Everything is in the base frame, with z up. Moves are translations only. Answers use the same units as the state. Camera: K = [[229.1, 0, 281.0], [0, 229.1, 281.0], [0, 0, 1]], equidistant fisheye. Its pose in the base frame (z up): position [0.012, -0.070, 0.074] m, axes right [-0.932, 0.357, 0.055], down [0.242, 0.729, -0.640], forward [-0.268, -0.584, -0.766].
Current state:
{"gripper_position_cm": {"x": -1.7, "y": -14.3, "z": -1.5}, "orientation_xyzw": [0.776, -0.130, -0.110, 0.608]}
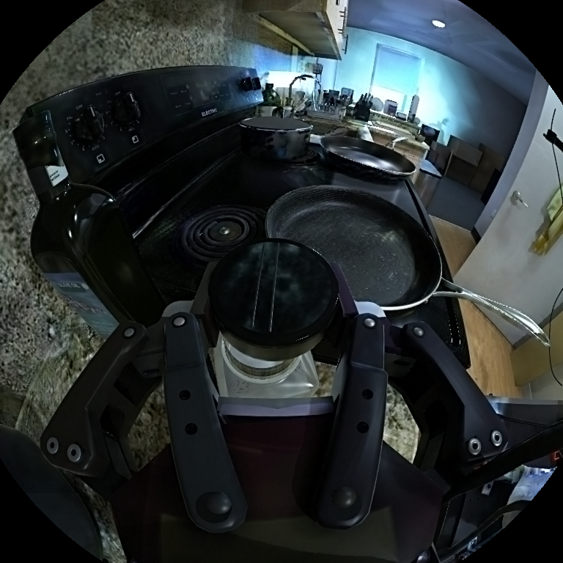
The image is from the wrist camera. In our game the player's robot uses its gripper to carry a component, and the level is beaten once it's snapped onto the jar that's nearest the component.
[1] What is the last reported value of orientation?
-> [0.776, -0.130, -0.110, 0.608]
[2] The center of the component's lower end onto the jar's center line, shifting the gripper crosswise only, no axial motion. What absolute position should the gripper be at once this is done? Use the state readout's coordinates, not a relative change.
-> {"x": -1.3, "y": -14.9, "z": -1.5}
